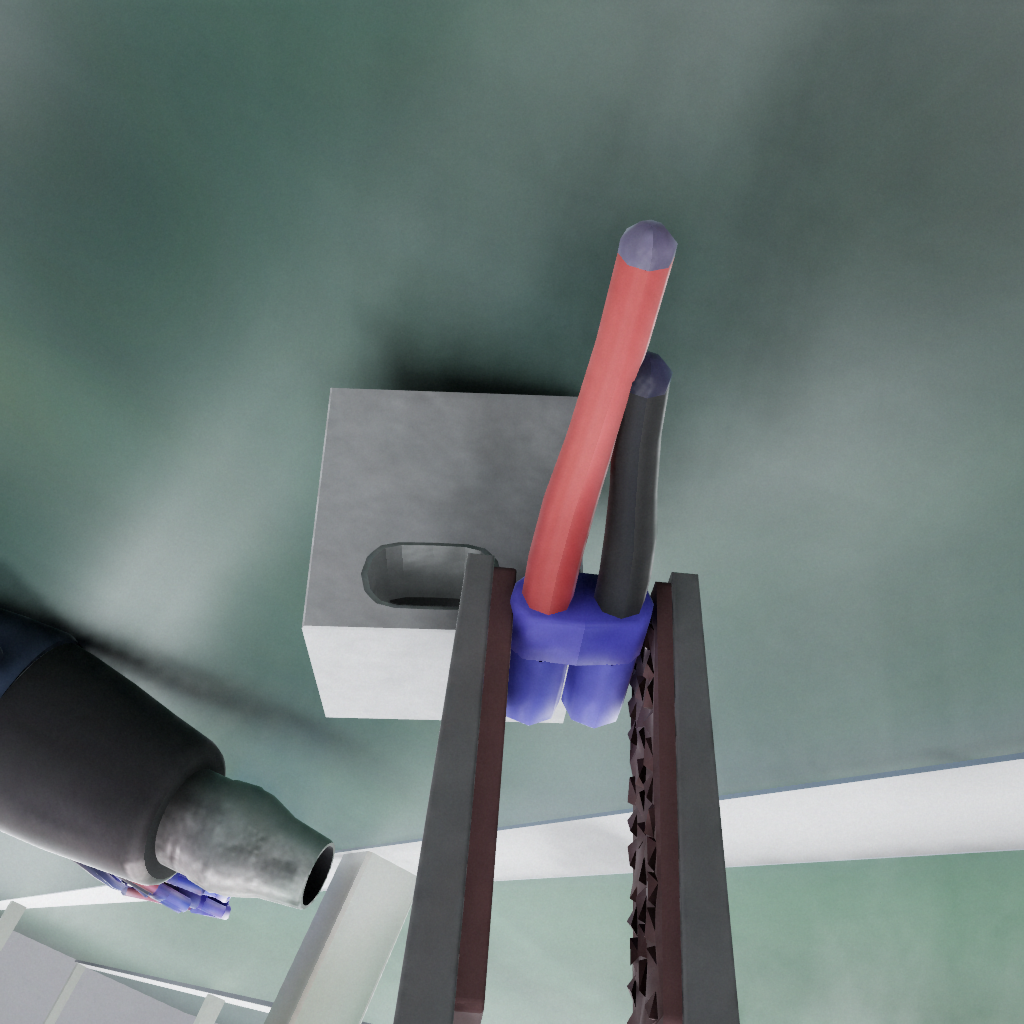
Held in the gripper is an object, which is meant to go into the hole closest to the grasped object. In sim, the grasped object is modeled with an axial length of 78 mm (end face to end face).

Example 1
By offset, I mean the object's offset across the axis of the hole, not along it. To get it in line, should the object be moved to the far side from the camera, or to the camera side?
To the far side from the camera, 19.6 mm.

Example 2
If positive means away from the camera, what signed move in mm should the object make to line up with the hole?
+19.6 mm

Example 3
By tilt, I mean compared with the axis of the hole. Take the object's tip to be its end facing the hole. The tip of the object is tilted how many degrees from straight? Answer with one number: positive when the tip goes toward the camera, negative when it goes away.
+12°

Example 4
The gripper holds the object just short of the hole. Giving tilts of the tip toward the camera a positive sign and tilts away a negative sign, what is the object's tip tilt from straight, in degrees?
+12°

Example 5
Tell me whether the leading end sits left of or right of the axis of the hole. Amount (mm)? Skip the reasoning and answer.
Right, 20.4 mm

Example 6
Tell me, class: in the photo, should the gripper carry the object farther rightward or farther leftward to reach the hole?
It should carry it farther leftward.

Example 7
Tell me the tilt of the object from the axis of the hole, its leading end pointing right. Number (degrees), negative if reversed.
-2

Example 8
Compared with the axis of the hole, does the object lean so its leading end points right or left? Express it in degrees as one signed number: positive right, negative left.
-2
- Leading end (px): (559, 702)
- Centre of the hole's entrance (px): (431, 575)
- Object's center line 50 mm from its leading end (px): (616, 450)
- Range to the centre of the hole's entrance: 16.7 cm
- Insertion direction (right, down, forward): [-0.05, 0.52, 0.85]
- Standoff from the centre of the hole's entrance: 1.6 mm
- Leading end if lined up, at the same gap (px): (431, 570)
